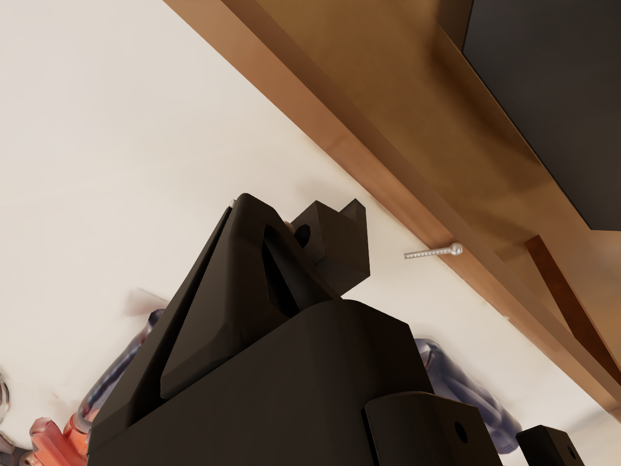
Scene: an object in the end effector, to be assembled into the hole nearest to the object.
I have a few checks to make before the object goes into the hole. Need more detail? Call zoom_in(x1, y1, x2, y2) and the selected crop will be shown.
zoom_in(260, 180, 360, 280)
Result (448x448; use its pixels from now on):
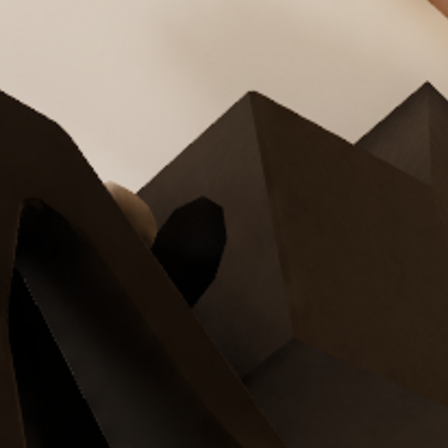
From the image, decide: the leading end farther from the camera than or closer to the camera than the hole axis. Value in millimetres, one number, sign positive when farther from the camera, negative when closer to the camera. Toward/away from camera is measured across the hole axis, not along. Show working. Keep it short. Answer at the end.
Leading end at (142, 239), hole at (182, 259)
Gap along the axis ≈ 2.5 mm
Pushed straight in, it lands at (165, 250)
Its miss has a component of 18.7 px farther from the camera
Scale that way ≈ 6.5 px/mm
Offset = 18.7 / 6.5 = 2.9 mm
Final answer: +2.9
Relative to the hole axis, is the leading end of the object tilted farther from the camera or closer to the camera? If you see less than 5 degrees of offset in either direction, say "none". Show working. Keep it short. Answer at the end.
Leading end at (142, 239)
10 mm back along its center line: (45, 191)
If it were straight, that would be at (44, 193)
The difference has a component of 0.6 px farther from the camera
At about 5.94 px/mm, that's 0.6 / 5.94 = 0.1 mm
Its rear end leans asin(0.1 / 10) = 1° that way, so its leading end points closer to the camera
Final answer: none
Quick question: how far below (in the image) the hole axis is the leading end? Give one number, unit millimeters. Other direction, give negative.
-0.1
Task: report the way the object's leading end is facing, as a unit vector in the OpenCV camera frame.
[0.75, 0.38, 0.55]
